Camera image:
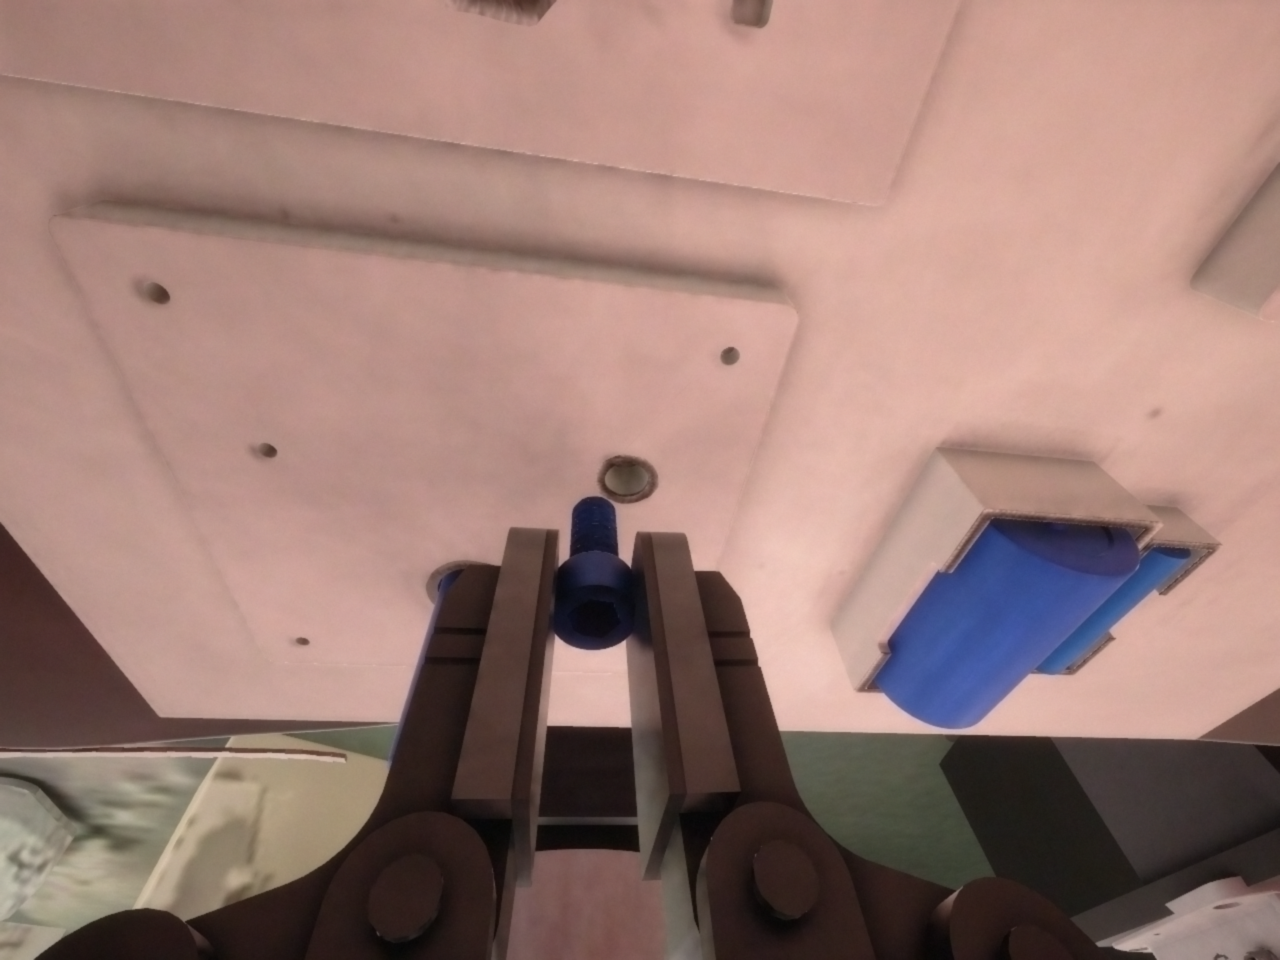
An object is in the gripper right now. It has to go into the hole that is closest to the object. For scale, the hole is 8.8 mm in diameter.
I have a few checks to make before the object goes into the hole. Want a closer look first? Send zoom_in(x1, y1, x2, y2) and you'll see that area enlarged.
zoom_in(430, 420, 690, 680)
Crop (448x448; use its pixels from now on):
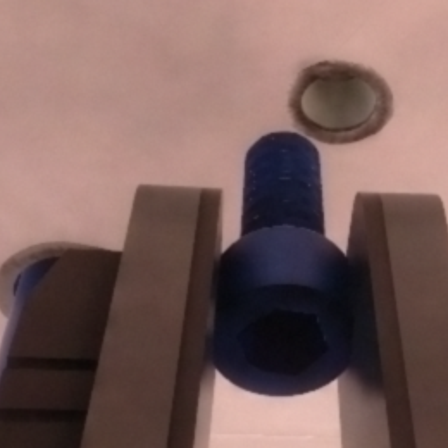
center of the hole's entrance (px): (339, 104)
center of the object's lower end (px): (282, 160)
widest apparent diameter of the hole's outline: 75 px
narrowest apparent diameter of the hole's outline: 58 px
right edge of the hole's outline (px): (376, 103)
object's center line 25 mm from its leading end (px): (283, 318)
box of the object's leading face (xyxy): [244, 128, 319, 191]
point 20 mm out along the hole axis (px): (344, 229)
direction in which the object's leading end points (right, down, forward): [-0.08, -0.48, 0.87]
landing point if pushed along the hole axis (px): (284, 102)

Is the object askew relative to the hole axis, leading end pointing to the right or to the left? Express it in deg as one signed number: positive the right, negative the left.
-1

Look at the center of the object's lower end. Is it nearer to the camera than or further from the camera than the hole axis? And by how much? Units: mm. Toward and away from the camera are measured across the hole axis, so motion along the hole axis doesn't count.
nearer, 0.3 mm

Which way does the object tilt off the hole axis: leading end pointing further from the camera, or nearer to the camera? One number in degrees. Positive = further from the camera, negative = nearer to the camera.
+10

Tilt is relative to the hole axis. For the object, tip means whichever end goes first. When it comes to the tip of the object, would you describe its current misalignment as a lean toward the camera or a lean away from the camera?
Away
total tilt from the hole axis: 10 deg
